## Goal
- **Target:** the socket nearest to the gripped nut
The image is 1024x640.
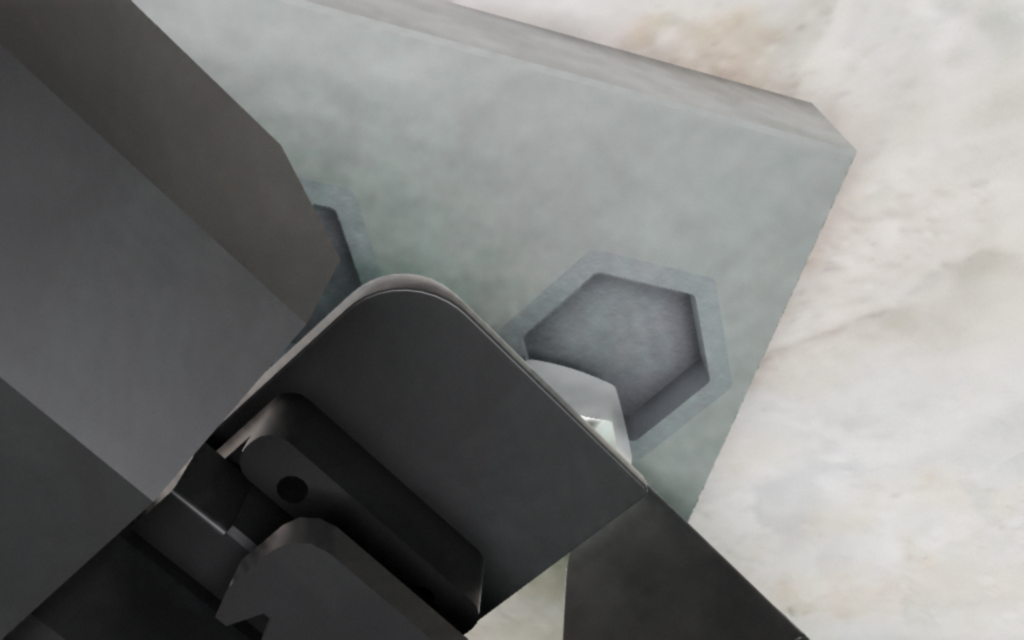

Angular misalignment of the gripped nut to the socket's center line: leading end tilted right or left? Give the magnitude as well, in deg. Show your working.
Leading end at (550, 427)
10 mm back along its center line: (544, 464)
If it were straight, that would be at (555, 465)
The difference has a component of 11.4 px left
At about 6.66 px/mm, that's 11.4 / 6.66 = 1.7 mm
Its tail end leans asin(1.7 / 10) = 10° that way, so its leading end points right
Answer: 10 deg right

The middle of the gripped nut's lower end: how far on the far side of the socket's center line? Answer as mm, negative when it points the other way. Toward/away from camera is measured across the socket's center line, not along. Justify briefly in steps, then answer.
Leading end at (550, 427), socket at (616, 360)
Gap along the axis ≈ 3.7 mm
Pushed straight in, it lands at (548, 414)
Its miss has a component of 40.1 px farther from the camera
Scale that way ≈ 5.29 px/mm
Offset = 40.1 / 5.29 = 7.6 mm
Answer: 7.6

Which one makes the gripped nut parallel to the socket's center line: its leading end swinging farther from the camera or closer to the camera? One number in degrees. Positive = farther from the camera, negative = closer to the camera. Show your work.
Leading end at (550, 427)
10 mm back along its center line: (544, 464)
If it were straight, that would be at (555, 465)
The difference has a component of 2.0 px closer to the camera
At about 5.4 px/mm, that's 2.0 / 5.4 = 0.4 mm
Its tail end leans asin(0.4 / 10) = 2° that way, so its leading end points farther from the camera
Answer: -2
